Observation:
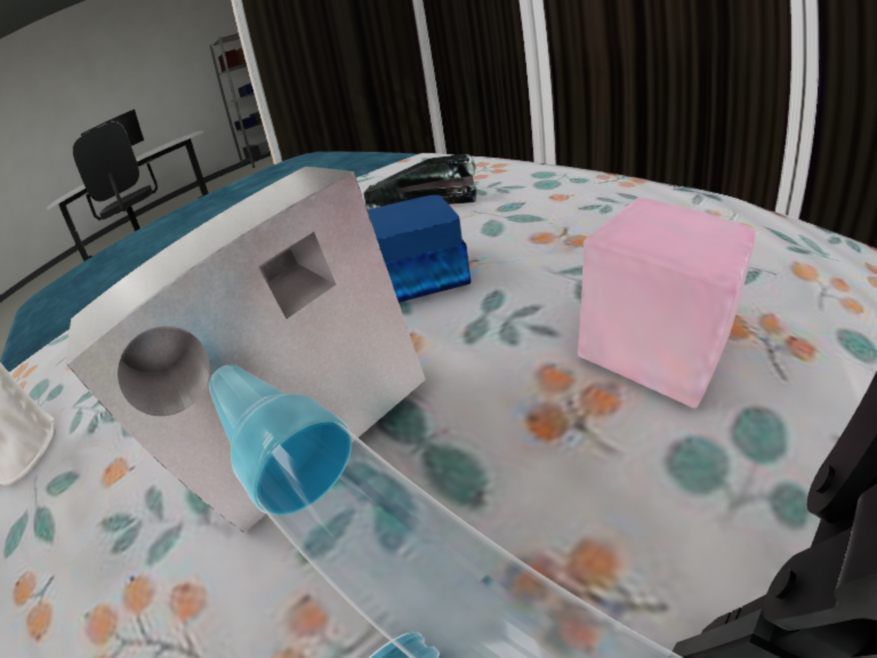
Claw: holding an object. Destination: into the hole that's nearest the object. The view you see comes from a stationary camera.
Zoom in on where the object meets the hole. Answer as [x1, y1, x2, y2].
[10, 168, 500, 658]
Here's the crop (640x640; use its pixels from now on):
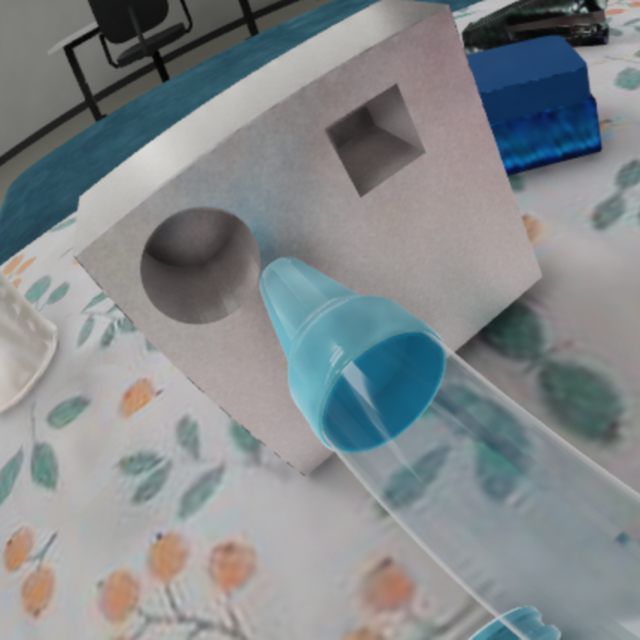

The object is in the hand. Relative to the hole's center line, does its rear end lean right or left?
right

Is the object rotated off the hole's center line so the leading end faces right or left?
left

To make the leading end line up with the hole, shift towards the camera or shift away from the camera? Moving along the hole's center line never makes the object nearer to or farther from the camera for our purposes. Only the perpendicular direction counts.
towards

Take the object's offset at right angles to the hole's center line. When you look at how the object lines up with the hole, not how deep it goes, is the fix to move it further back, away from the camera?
No

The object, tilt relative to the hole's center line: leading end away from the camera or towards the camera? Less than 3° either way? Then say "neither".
towards

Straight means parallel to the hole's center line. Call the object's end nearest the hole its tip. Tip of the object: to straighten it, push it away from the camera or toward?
Away
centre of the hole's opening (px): (201, 268)
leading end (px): (280, 277)
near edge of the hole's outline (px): (173, 214)
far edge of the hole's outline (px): (228, 316)
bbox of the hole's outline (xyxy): [140, 206, 260, 324]
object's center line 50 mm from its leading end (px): (400, 408)
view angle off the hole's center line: 28°
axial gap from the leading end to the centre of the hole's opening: 8.3 mm
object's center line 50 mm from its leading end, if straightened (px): (370, 403)
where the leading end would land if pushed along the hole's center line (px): (271, 263)
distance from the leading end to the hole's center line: 18.7 mm
